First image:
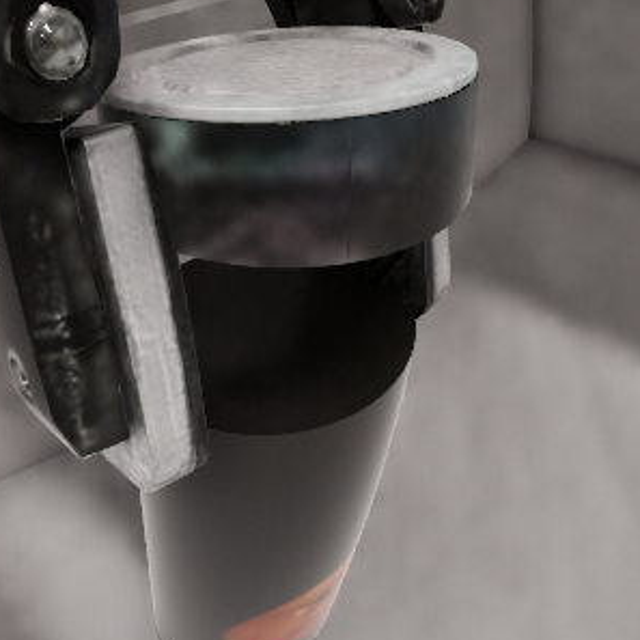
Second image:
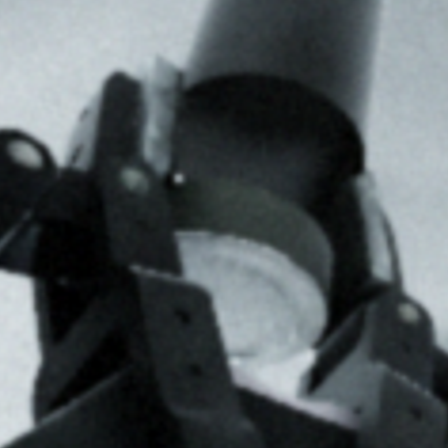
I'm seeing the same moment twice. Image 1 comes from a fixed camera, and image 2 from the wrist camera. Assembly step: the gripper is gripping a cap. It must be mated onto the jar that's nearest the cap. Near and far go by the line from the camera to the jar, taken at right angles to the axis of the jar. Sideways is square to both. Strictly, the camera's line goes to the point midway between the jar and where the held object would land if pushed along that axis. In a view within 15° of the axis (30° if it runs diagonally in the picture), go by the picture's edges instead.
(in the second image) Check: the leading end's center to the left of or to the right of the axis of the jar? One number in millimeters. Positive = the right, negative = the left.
-3

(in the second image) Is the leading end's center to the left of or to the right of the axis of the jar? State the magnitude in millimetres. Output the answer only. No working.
3 mm left

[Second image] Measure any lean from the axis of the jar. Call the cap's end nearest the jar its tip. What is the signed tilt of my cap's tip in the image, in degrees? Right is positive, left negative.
-4°

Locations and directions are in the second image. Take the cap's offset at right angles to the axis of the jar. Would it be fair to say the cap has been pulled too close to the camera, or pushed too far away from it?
pushed

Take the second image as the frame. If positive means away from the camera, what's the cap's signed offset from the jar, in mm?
+4 mm
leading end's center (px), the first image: (288, 173)
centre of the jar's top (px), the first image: (268, 320)
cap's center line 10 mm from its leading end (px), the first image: (285, 82)
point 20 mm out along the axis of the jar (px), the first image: (267, 185)
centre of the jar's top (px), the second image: (262, 150)
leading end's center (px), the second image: (220, 252)
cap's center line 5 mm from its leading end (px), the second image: (216, 274)
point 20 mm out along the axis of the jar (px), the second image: (243, 229)
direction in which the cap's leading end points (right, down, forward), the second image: [0.12, -0.58, 0.80]
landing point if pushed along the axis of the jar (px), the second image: (244, 160)
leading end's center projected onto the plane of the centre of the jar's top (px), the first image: (286, 340)

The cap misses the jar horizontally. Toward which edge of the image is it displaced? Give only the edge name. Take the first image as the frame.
right

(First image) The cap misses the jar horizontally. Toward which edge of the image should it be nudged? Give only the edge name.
left
